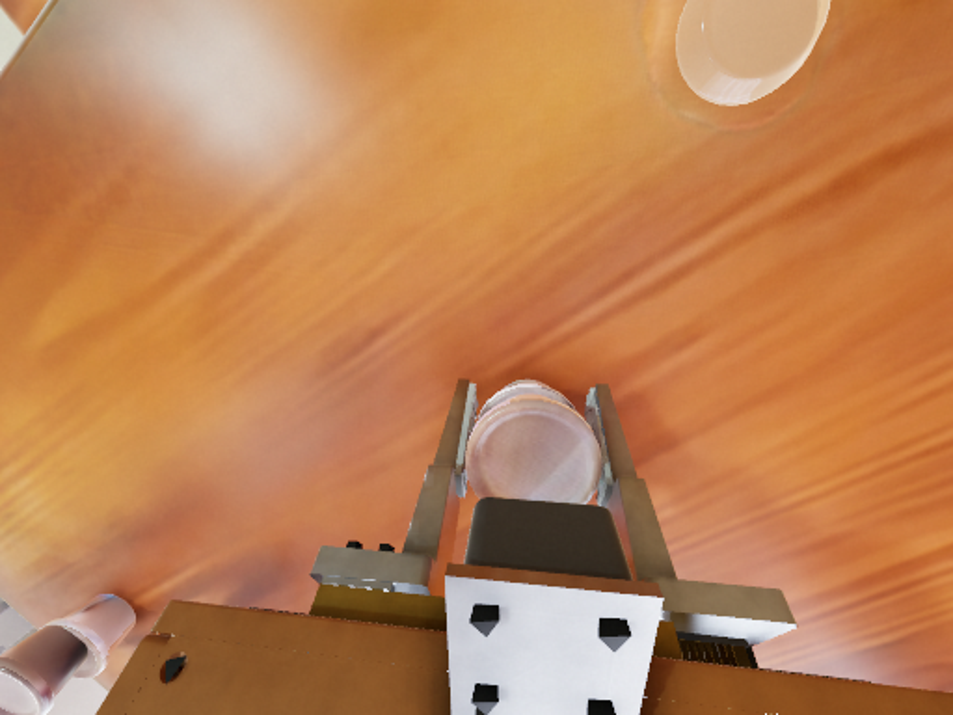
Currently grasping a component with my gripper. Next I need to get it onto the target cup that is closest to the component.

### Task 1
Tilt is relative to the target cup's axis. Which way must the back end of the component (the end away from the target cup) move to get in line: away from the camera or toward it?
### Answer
Away from the camera

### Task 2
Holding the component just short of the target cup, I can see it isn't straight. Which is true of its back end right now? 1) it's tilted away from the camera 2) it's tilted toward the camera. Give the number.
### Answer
2

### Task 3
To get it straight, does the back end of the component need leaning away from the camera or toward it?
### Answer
Away from the camera

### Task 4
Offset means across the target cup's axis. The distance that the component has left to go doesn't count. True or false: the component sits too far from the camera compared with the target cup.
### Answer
False

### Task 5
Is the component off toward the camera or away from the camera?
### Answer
toward the camera
